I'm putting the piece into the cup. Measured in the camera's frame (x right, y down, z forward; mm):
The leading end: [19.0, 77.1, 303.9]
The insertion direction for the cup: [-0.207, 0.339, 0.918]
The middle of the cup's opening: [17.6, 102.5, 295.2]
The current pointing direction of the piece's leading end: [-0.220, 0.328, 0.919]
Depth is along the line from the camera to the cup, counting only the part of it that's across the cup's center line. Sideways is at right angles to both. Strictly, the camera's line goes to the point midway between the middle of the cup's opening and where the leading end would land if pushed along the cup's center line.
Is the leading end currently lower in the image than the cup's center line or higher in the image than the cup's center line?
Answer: Higher
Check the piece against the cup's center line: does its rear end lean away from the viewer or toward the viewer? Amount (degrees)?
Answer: 1 degree away
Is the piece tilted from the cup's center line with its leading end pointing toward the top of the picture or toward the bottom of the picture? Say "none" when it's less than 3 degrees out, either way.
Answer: none
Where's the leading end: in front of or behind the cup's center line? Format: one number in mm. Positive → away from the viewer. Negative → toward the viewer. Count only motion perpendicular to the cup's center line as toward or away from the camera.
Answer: 7
